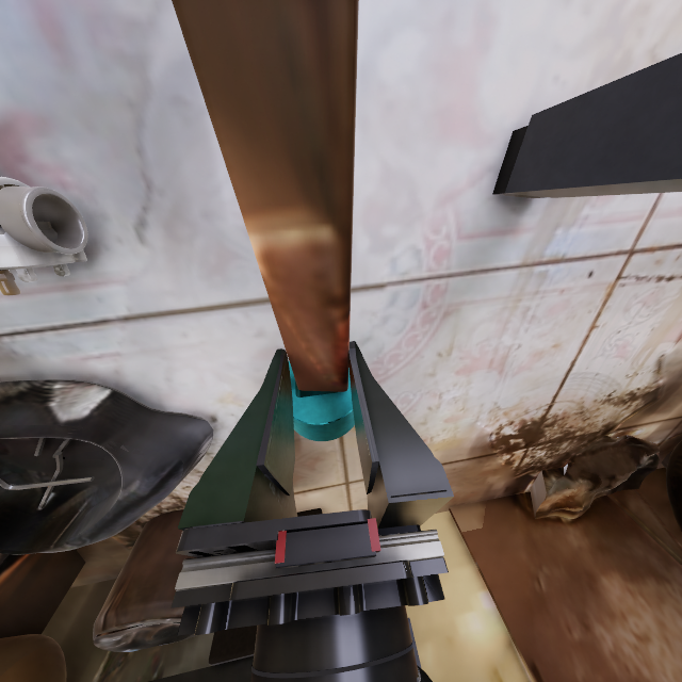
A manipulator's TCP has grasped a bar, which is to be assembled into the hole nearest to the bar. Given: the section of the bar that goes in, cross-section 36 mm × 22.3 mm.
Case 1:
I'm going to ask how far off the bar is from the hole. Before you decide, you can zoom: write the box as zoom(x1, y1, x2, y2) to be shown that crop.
zoom(190, 150, 480, 440)
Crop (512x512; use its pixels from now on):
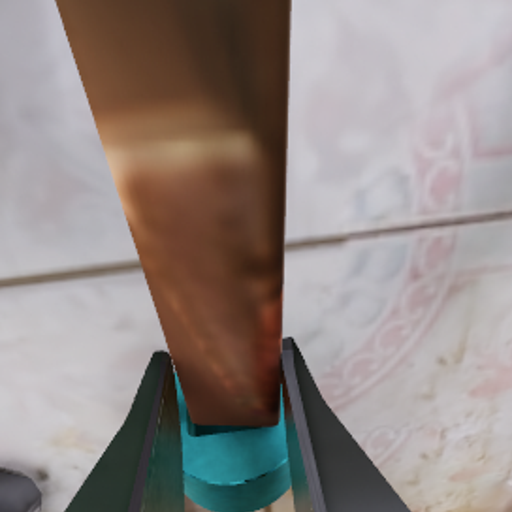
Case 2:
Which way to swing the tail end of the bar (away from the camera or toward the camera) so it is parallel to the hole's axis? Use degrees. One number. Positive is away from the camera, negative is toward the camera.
+1
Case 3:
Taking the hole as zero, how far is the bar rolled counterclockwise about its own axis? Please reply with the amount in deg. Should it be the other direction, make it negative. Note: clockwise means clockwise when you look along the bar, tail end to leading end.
-10
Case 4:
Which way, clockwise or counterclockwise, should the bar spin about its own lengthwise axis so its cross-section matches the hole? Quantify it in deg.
10 degrees counterclockwise
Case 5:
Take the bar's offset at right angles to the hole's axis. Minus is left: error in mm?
2.8 mm
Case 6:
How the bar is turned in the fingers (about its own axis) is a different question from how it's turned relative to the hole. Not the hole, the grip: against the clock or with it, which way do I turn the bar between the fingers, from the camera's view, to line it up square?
against
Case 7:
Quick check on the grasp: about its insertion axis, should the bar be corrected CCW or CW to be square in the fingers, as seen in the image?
CCW
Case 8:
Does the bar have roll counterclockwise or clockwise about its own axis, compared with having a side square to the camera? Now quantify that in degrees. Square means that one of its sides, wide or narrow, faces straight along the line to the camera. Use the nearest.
12 degrees clockwise
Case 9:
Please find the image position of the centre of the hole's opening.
[231, 407]
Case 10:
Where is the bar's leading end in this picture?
[236, 401]
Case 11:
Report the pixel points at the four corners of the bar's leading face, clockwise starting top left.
[197, 377], [281, 380], [280, 427], [189, 424]
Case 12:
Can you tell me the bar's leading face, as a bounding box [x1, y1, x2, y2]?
[189, 377, 281, 427]
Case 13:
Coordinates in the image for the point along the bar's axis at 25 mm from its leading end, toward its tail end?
[232, 366]
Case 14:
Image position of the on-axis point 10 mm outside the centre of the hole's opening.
[228, 394]
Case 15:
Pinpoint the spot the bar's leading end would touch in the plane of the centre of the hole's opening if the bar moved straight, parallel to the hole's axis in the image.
[237, 405]
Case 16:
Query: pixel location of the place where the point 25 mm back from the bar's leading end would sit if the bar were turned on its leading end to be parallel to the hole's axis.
[231, 365]
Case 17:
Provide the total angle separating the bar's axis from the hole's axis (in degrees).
1
